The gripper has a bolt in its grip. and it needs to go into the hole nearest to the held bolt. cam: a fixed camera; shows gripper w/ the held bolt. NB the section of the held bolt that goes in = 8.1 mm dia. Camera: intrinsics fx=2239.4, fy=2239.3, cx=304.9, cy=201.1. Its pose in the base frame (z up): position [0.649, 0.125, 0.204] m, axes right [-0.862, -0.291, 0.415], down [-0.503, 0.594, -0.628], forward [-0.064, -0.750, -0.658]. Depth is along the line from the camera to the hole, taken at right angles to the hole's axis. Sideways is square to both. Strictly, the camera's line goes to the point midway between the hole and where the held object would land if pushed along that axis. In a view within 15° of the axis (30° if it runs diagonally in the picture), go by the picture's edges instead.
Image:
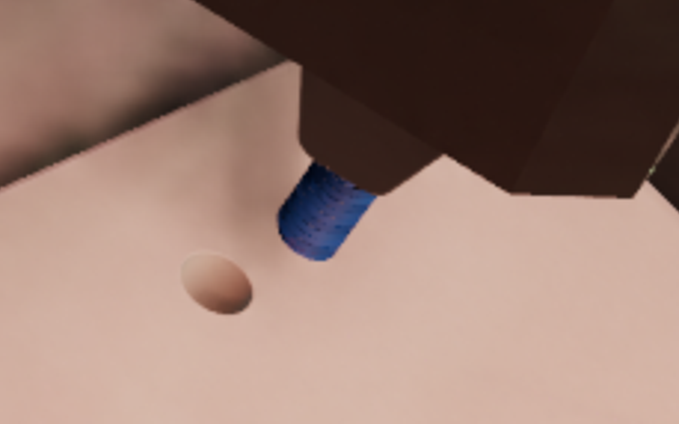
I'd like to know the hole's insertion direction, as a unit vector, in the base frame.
[0.00, 0.00, -1.00]

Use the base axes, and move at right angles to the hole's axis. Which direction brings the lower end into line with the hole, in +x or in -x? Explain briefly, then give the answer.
Move right ≈ -5.4 mm, along [-1.00, 0.08, 0.00]
Move away from the camera ≈ 0.3 mm, along [-0.08, -1.00, 0.00]
x: -5.4 × -1.0 + 0.3 × -0.08 = 5.4 mm
Answer: +x

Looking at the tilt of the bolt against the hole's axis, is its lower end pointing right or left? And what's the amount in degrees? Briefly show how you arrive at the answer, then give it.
Lower end at x=306, y=232
10 mm back along its center line: x=345, y=177
If it were straight, that would be at x=344, y=176
The difference has a component of 1.9 px right
At about 9.08 px/mm, that's 1.9 / 9.08 = 0.2 mm
Its top leans asin(0.2 / 10) = 1° that way, so its lower end points left
Answer: Left, 1°

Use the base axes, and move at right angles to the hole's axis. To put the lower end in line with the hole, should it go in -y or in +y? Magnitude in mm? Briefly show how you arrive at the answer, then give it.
Move right ≈ -5.4 mm, along [-1.00, 0.08, 0.00]
Move away from the camera ≈ 0.3 mm, along [-0.08, -1.00, 0.00]
y: -5.4 × 0.08 + 0.3 × -1.0 = -0.7 mm
Answer: -y, 0.7 mm

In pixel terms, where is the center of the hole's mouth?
x=217, y=282

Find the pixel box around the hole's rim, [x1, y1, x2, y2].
[182, 252, 252, 313]

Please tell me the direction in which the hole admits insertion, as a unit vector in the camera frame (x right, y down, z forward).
[-0.42, 0.63, 0.66]

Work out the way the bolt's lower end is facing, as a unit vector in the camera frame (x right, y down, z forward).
[-0.43, 0.61, 0.67]

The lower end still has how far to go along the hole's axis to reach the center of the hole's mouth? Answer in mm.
14.6 mm

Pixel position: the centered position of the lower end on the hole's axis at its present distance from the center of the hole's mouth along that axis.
x=267, y=204

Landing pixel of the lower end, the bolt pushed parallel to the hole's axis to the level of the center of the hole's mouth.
x=254, y=309
